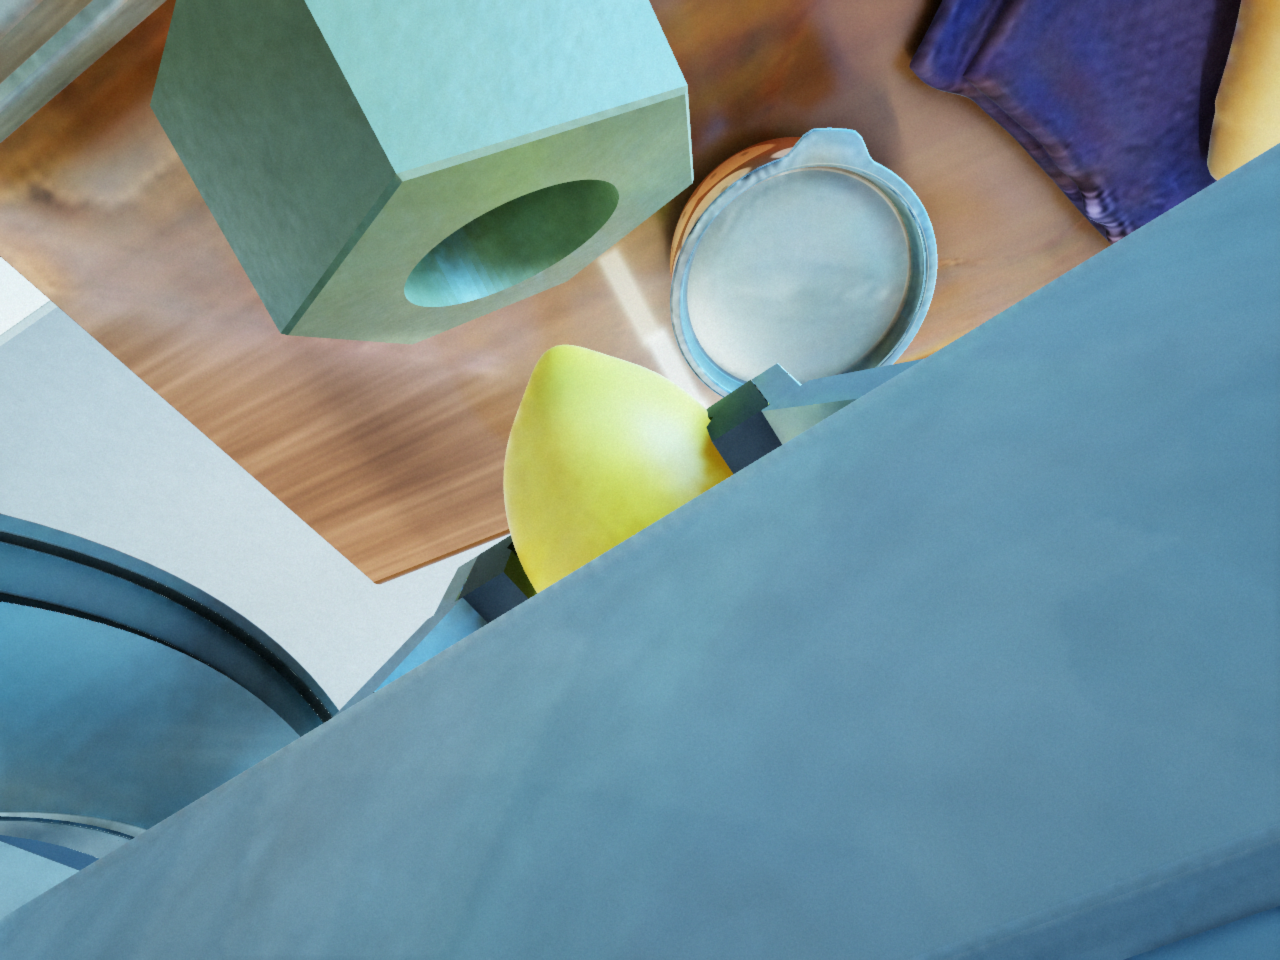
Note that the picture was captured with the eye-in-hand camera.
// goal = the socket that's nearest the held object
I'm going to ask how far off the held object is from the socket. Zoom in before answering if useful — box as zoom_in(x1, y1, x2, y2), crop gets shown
zoom_in(290, 100, 820, 630)
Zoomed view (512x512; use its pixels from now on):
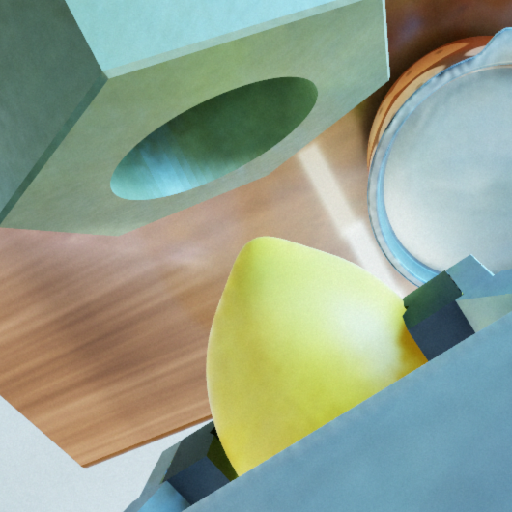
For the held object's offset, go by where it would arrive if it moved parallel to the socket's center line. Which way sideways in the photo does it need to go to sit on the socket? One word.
right
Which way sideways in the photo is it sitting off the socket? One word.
left
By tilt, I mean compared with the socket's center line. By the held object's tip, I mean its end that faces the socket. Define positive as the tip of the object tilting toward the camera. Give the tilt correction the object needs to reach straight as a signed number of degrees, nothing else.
2.1
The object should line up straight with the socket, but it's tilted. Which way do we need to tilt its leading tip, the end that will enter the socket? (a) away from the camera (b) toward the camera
b
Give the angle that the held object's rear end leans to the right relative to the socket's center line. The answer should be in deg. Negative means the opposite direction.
-0.9
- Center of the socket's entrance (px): x=217, y=144
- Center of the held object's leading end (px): x=253, y=239
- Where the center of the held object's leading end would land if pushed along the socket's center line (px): x=207, y=150
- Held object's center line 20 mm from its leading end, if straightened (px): x=306, y=342
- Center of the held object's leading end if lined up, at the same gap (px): x=263, y=234
